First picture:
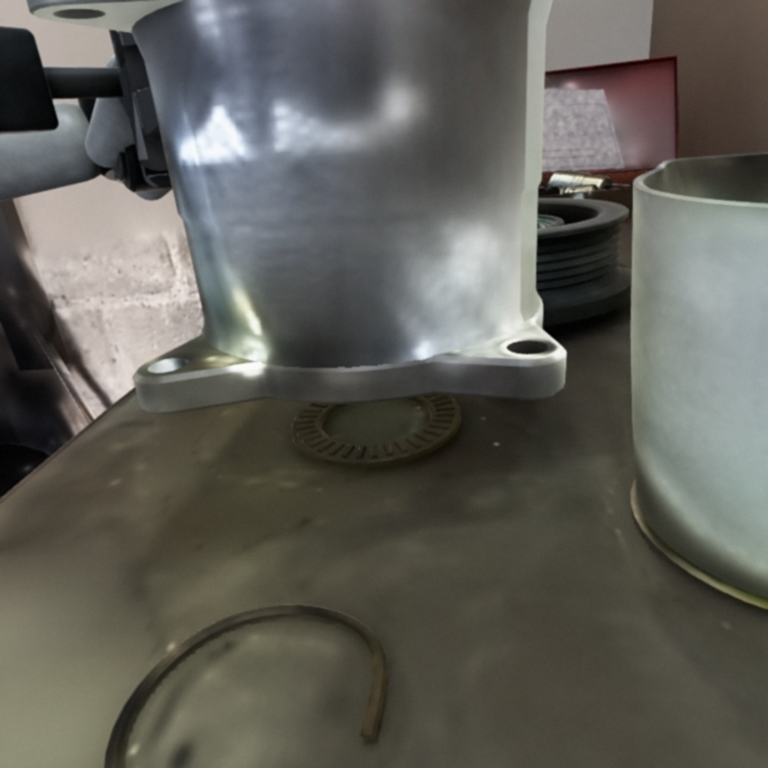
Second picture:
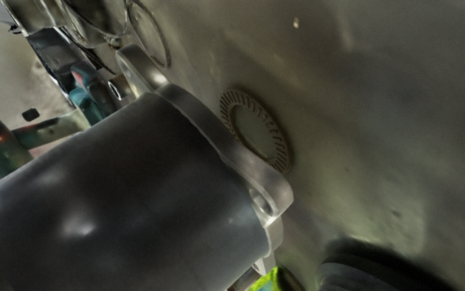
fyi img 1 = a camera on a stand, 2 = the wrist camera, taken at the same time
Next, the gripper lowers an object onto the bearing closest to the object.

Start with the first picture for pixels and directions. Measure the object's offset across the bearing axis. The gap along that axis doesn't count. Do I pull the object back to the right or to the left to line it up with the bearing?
left
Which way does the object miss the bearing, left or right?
right
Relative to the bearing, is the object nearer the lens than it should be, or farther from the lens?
Nearer
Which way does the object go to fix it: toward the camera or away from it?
Away from the camera, 1.6 mm.
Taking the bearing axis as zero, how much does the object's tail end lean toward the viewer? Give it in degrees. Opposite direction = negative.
-1
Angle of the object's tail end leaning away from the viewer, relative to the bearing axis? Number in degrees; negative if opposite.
1
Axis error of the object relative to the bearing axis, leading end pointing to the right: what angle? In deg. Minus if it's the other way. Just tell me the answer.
-1
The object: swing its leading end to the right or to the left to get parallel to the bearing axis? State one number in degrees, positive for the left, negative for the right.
-1
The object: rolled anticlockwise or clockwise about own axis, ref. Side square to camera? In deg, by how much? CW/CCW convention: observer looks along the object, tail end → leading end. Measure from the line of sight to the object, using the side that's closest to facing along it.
clockwise, 11°
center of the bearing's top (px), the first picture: [375, 413]
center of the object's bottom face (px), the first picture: [372, 336]
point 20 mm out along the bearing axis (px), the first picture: [369, 366]
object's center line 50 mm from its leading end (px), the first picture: [359, 192]
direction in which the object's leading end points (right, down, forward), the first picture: [0.08, 0.91, 0.40]
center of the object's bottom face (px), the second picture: [210, 164]
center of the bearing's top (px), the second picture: [250, 134]
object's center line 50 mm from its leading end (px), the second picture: [141, 216]
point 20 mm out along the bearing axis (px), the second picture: [226, 152]
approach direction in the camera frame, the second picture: [0.76, -0.55, 0.36]
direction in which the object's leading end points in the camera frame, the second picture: [0.75, -0.56, 0.35]
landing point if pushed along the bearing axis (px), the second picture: [249, 136]
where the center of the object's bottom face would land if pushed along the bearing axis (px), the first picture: [381, 414]
